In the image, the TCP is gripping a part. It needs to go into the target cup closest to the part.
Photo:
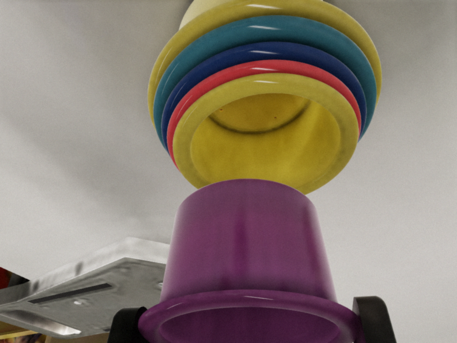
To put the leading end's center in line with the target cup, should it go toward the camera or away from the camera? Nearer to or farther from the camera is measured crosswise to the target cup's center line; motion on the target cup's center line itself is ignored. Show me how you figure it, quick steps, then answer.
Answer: Leading end at (246, 217), target cup at (265, 155)
Gap along the axis ≈ 18.8 mm
Pushed straight in, it lands at (242, 175)
Its miss has a component of 16.8 px away from the camera
Scale that way ≈ 1.76 px/mm
Offset = 16.8 / 1.76 = 9.5 mm
So: toward

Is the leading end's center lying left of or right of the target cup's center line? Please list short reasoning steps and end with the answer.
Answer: Leading end at (246, 217), target cup at (265, 155)
Gap along the axis ≈ 18.8 mm
Pushed straight in, it lands at (242, 175)
Its miss has a component of 24.6 px left
Scale that way ≈ 2.74 px/mm
Offset = 24.6 / 2.74 = 9.0 mm
So: left

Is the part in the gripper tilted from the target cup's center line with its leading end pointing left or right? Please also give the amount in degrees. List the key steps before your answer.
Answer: Leading end at (246, 217)
30 mm back along its center line: (247, 305)
If it were straight, that would be at (253, 306)
The difference has a component of 5.3 px left
At about 3.46 px/mm, that's 5.3 / 3.46 = 1.5 mm
Its tail end leans asin(1.5 / 30) = 3° that way, so its leading end points right
So: 3 degrees right
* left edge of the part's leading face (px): (180, 221)
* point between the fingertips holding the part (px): (245, 299)
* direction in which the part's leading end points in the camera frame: [0.02, -0.76, 0.65]
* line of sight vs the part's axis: 57 degrees
